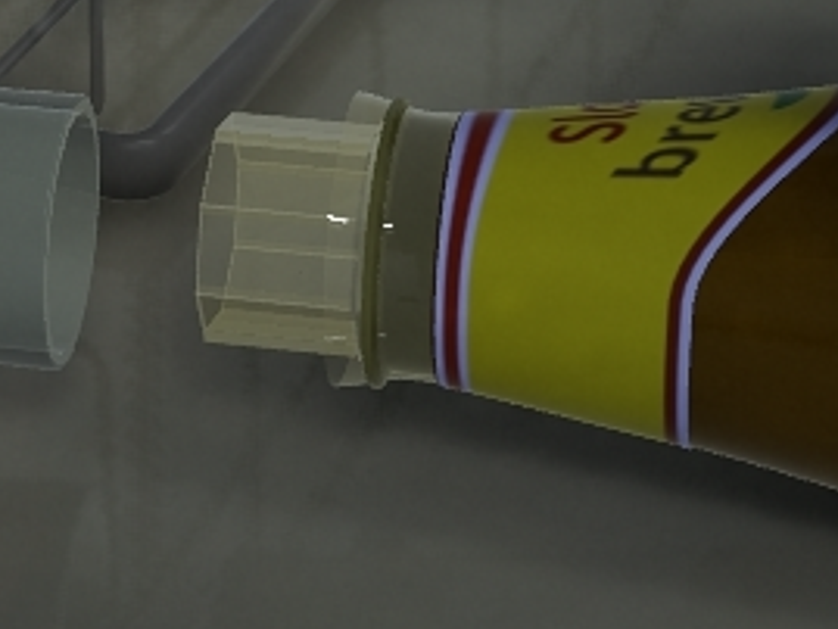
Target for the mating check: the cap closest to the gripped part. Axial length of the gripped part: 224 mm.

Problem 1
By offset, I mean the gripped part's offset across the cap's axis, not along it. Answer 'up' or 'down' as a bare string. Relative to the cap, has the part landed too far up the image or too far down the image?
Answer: up
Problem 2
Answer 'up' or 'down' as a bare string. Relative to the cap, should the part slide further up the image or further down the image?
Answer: down
